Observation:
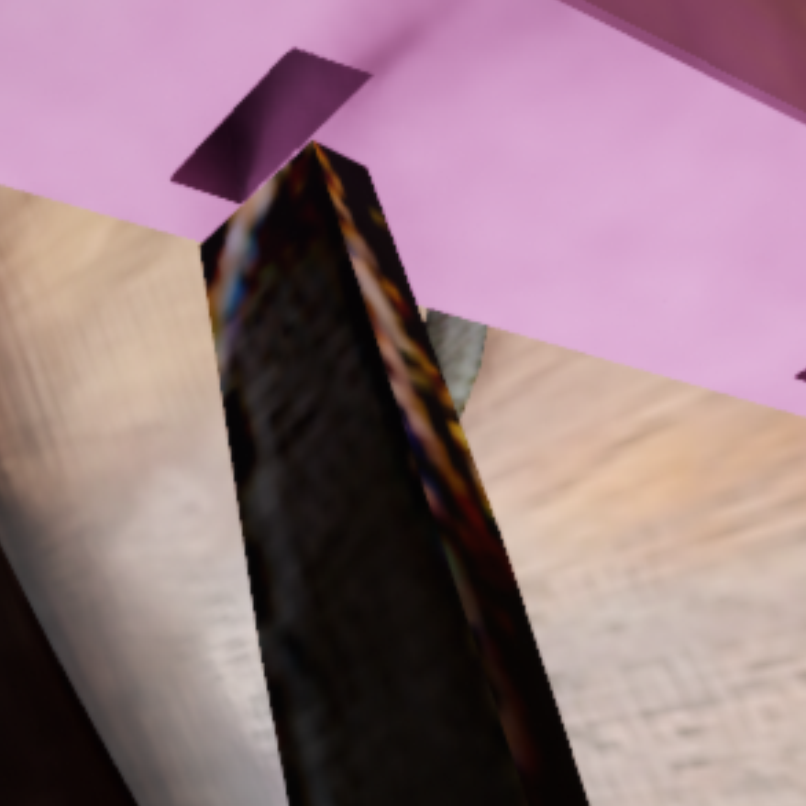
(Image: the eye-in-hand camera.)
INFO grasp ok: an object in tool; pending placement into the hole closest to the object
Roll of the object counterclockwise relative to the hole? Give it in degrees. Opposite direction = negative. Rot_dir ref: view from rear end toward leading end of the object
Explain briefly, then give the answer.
Across its leading end, its midline runs from (225, 257) to (341, 150)
Matched to the hole, that would run from (233, 260) to (334, 147)
So it's rolled about 6° clockwise
So: -6

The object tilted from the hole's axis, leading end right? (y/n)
No

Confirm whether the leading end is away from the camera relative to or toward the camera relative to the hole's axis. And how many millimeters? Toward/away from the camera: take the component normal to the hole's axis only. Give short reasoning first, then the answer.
Leading end at (281, 205), hole at (266, 129)
Gap along the axis ≈ 4.4 mm
Pushed straight in, it lands at (269, 137)
Its miss has a component of 8.0 px away from the camera
Scale that way ≈ 12.48 px/mm
Offset = 8.0 / 12.48 = 0.6 mm
So: Away, 0.6 mm

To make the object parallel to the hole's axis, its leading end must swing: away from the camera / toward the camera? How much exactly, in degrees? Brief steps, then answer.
Leading end at (281, 205)
20 mm back along its center line: (358, 552)
If it were straight, that would be at (348, 575)
The difference has a component of 17.8 px toward the camera
At about 8.48 px/mm, that's 17.8 / 8.48 = 2.1 mm
Its rear end leans asin(2.1 / 20) = 6° that way, so its leading end points away from the camera
So: Toward, 6°
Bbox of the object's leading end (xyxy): [198, 136, 368, 269]
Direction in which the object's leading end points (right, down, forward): [-0.19, -0.82, 0.54]
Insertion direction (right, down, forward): [-0.17, -0.88, 0.45]
